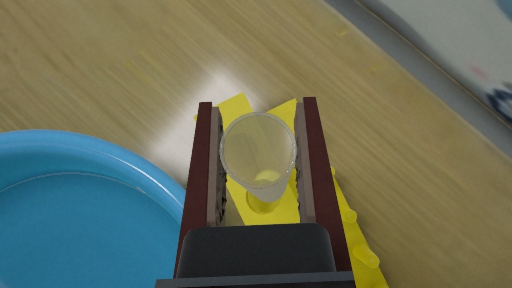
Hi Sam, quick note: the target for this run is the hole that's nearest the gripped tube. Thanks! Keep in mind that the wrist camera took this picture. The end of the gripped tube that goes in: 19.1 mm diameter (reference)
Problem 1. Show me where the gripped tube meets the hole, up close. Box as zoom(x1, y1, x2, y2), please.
zoom(230, 140, 330, 240)
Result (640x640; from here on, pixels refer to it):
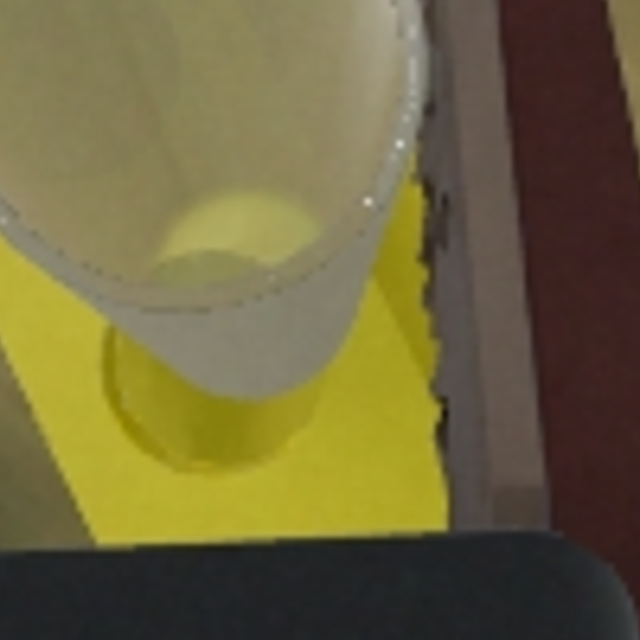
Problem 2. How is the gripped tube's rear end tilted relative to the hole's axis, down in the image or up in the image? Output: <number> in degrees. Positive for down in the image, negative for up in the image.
-2.4
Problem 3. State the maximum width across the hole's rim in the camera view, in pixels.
228
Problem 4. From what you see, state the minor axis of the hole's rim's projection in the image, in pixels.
224
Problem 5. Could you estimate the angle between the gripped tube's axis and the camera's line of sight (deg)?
2.7
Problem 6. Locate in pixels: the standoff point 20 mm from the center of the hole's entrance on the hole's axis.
[204, 366]
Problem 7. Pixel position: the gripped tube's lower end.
[250, 294]
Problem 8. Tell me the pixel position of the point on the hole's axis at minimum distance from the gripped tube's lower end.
[206, 366]
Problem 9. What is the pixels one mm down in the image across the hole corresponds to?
10.5
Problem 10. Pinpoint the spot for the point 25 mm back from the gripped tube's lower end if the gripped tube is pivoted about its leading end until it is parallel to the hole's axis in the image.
[242, 293]
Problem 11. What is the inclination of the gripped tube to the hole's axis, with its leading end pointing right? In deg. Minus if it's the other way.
-0.7
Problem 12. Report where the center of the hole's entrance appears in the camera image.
[212, 363]
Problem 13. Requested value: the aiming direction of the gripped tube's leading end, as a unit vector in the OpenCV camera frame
[0.04, 0.12, 0.99]
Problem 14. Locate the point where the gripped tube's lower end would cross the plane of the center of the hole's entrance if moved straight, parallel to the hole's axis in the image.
[254, 295]
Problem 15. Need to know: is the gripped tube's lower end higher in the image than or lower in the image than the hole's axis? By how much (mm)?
7 mm higher
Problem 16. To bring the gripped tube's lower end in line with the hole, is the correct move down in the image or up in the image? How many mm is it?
7 mm down
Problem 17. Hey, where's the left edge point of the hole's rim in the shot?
[98, 363]
